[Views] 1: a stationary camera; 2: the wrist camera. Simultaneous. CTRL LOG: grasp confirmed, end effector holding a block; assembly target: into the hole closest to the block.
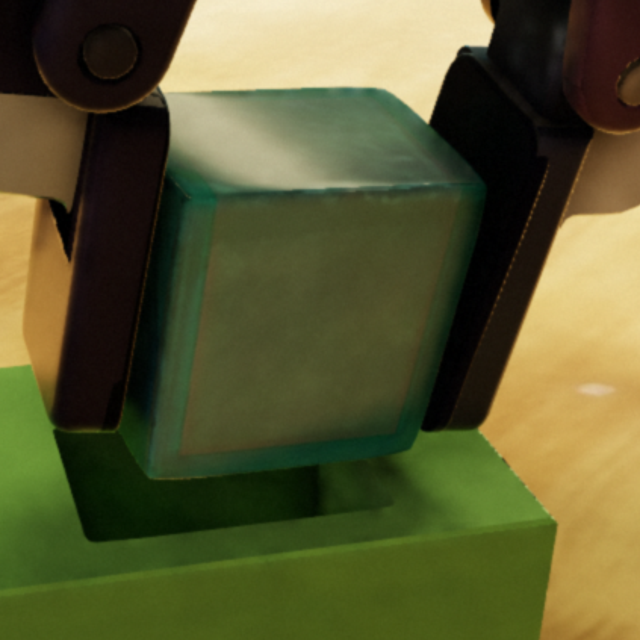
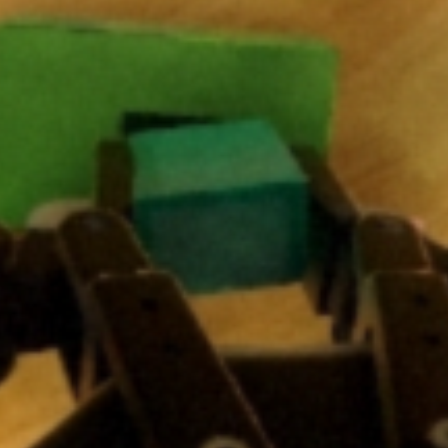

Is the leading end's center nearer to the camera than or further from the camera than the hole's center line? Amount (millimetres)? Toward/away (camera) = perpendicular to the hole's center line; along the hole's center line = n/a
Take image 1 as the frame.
2.1 mm further

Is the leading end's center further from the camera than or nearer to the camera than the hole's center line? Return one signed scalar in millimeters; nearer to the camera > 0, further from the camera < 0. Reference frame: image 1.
-2.1

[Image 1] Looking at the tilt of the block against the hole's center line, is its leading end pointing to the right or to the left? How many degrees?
9° left

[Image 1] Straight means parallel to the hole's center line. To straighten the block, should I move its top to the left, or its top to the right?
Top to the left

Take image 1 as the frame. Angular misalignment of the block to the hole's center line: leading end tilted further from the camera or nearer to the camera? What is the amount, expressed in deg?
7° further

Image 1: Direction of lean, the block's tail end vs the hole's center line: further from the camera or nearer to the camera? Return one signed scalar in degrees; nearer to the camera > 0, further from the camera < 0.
7

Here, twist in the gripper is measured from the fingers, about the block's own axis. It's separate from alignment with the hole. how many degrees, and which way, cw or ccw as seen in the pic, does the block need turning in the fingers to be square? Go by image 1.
9° cw

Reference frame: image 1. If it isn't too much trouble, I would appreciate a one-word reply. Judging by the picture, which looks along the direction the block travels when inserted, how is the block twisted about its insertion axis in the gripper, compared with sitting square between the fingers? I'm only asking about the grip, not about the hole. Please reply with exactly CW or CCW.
CCW

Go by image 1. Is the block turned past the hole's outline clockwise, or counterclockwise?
counterclockwise

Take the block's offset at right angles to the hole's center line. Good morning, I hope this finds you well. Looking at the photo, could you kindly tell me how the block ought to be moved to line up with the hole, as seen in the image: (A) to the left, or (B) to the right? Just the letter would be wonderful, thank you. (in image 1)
A

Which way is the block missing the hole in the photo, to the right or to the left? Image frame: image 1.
It's missing it to the right.
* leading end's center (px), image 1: (240, 406)
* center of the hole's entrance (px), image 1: (215, 465)
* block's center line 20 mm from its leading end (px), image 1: (273, 256)
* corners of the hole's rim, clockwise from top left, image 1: (50, 428), (323, 396), (397, 506), (88, 545)
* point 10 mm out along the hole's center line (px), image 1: (216, 390)
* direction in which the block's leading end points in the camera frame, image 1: [-0.12, 0.78, 0.62]
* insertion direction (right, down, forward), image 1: [0.03, 0.85, 0.52]
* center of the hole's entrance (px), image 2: (186, 170)
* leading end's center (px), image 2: (201, 173)
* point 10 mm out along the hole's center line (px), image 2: (186, 182)
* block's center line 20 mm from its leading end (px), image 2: (212, 214)
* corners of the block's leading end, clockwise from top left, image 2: (125, 130), (269, 115), (272, 213), (134, 228)
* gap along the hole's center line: 6.8 mm
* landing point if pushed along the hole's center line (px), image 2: (200, 166)
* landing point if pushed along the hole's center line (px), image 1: (238, 456)

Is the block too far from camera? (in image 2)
No

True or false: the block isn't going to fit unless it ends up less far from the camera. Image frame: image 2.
False
